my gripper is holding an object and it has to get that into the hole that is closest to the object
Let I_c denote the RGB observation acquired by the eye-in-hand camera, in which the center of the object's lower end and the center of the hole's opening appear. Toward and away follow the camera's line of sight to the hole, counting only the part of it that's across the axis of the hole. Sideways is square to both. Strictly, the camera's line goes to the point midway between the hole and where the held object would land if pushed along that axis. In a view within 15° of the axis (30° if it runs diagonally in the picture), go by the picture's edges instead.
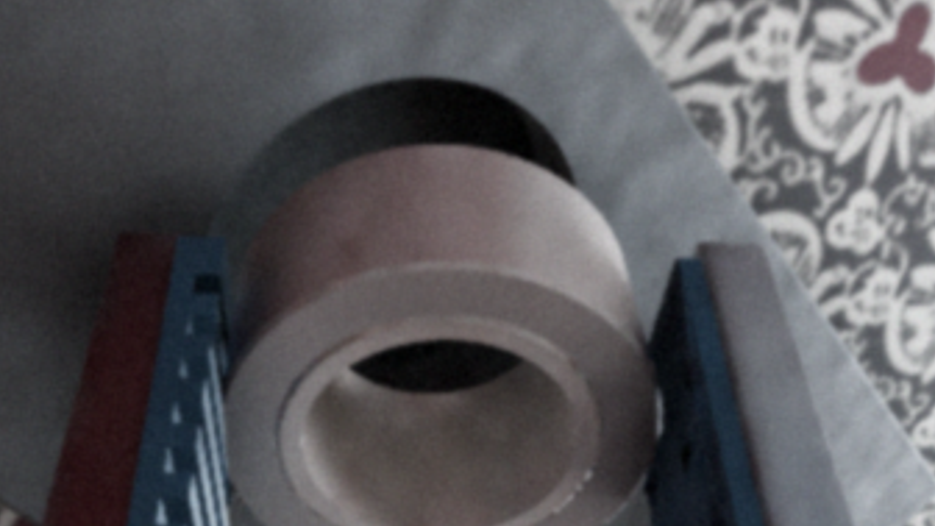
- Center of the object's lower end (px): (433, 306)
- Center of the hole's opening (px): (400, 267)
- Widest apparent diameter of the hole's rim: 405 px
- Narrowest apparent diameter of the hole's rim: 330 px
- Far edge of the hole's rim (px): (488, 391)
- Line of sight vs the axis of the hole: 35 degrees
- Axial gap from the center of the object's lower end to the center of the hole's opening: 8.5 mm
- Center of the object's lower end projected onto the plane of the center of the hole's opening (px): (405, 267)
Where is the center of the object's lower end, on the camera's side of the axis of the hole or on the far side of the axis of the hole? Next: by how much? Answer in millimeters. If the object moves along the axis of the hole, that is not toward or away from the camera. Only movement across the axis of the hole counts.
Far side, 0.3 mm
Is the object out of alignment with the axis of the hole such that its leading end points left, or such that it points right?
Right
